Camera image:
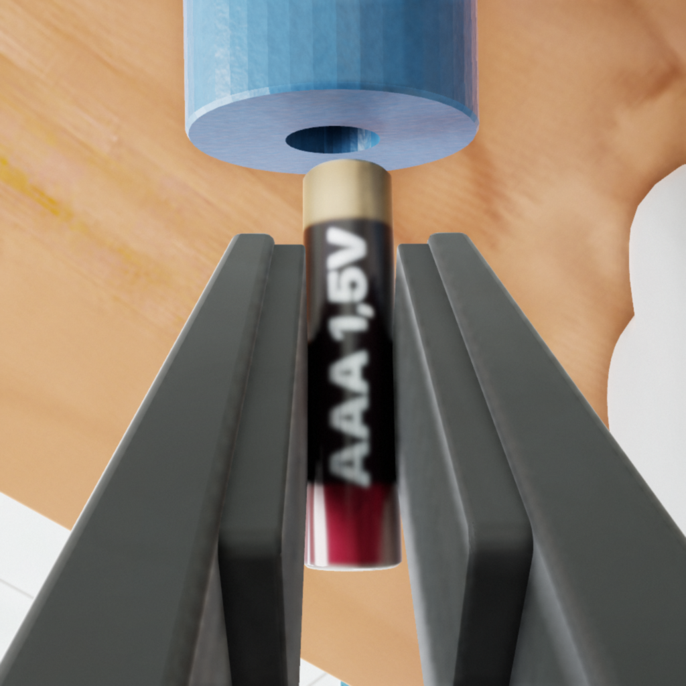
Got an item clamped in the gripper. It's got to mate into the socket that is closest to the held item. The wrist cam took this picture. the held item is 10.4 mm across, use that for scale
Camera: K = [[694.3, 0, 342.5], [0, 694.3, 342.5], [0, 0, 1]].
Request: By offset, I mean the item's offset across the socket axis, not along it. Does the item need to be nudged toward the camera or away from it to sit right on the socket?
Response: Away from it
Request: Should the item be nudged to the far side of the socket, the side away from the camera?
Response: Yes
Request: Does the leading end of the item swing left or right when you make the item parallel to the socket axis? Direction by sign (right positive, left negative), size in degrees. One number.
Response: 0
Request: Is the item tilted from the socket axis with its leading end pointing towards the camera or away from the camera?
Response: away
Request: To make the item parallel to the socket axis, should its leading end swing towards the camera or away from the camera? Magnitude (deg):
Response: 12° towards
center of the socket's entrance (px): (332, 140)
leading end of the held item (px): (347, 167)
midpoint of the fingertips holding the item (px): (350, 340)
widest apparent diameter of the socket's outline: 95 px
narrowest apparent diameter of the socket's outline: 28 px
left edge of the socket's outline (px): (285, 141)
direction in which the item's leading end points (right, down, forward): [-0.01, -0.98, 0.20]
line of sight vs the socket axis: 74°
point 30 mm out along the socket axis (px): (336, 390)
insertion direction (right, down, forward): [-0.02, -1.00, 0.00]
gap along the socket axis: 3.8 mm
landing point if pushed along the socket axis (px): (347, 134)
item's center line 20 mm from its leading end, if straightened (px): (350, 338)
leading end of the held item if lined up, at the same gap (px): (333, 172)
